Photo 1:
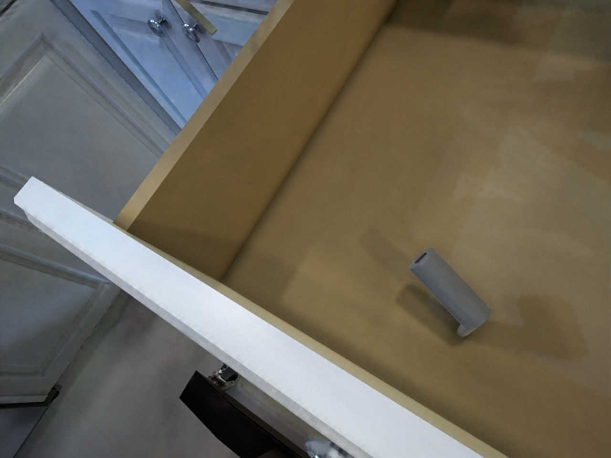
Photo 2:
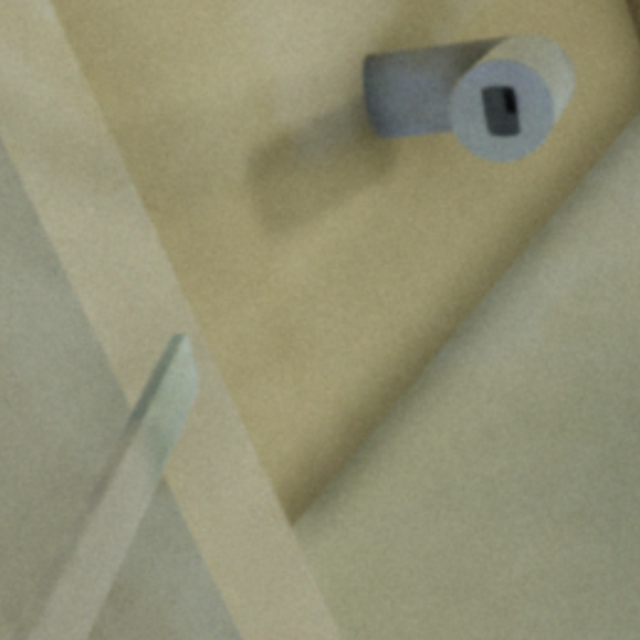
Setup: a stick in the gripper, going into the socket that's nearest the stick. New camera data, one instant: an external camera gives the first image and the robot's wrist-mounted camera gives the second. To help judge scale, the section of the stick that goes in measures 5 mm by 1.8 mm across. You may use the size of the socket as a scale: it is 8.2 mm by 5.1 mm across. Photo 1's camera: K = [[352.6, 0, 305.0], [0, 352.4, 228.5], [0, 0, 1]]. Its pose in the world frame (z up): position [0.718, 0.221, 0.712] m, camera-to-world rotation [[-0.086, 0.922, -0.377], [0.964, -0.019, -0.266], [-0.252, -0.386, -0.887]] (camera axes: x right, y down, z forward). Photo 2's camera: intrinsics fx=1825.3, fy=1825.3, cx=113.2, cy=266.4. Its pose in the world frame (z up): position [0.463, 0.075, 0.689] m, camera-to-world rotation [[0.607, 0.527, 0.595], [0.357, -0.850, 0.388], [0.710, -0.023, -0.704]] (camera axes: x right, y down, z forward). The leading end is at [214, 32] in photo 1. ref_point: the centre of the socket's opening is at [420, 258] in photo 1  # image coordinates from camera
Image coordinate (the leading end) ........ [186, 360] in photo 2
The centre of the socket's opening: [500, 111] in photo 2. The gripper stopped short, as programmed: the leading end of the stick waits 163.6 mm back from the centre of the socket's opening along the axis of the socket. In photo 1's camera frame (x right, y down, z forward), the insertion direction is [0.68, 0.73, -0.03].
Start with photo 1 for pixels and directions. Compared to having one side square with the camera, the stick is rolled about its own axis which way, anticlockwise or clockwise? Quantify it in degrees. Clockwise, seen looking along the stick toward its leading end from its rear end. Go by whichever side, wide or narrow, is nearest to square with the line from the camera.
Hard to tell from this view: somewhere between 3° clockwise and 47° anticlockwise. A closer look or another angle would help.
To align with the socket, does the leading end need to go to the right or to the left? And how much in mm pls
Left, 2.9 mm
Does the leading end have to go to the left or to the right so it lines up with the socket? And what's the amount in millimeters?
Left, 2.9 mm
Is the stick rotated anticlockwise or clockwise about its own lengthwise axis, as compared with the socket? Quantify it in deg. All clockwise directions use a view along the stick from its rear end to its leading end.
Anticlockwise, 1°
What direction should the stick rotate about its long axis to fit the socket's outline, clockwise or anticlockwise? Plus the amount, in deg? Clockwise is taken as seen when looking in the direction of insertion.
Clockwise, 1°
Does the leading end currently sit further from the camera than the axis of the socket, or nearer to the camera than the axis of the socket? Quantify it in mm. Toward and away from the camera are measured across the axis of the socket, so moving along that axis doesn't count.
Further, 4.7 mm
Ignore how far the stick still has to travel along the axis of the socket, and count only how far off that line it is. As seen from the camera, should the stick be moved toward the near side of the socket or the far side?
near
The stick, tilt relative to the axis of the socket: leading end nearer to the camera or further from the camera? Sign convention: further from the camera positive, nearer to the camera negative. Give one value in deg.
6
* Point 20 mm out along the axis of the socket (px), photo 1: [393, 229]
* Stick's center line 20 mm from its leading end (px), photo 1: [187, 6]
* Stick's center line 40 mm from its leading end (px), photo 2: [51, 594]
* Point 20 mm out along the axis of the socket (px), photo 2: [484, 129]
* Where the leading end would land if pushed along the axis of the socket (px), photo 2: [472, 89]
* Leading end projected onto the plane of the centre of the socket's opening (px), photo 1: [423, 252]
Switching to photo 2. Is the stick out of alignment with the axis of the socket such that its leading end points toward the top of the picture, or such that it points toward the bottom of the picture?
Up
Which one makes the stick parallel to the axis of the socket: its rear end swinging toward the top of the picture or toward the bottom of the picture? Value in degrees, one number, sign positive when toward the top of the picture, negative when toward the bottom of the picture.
3
